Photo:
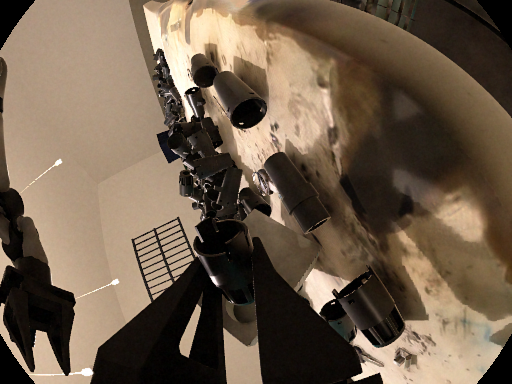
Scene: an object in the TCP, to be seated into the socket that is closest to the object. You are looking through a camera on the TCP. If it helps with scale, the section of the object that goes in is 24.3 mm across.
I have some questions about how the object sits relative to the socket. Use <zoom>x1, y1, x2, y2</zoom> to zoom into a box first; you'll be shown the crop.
<zoom>170, 190, 320, 340</zoom>
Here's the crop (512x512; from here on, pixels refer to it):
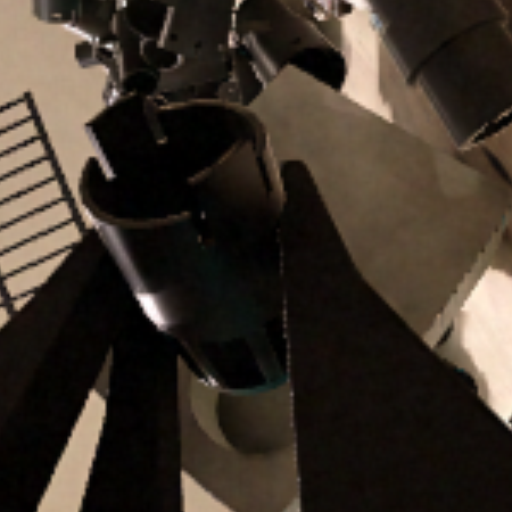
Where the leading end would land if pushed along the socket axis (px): (272, 371)
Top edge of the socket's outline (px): (257, 328)
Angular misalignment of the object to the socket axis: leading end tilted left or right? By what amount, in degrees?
8° right
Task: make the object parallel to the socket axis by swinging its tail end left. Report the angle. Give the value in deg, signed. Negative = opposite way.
-8
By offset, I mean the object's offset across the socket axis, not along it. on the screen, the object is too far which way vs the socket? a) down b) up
b
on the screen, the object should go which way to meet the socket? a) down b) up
a
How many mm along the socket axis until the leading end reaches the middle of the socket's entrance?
Unclear from nearly end-on: about 17 to 32 mm. A side view would help.
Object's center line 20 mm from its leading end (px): (213, 257)
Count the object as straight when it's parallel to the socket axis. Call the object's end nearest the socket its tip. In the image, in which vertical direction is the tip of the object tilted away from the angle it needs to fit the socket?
Down
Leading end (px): (252, 340)
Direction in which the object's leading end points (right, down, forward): [0.23, 0.87, 0.43]
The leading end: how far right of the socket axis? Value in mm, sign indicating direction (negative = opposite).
3.2
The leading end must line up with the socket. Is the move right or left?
Left
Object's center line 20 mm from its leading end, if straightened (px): (229, 304)
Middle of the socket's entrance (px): (255, 390)
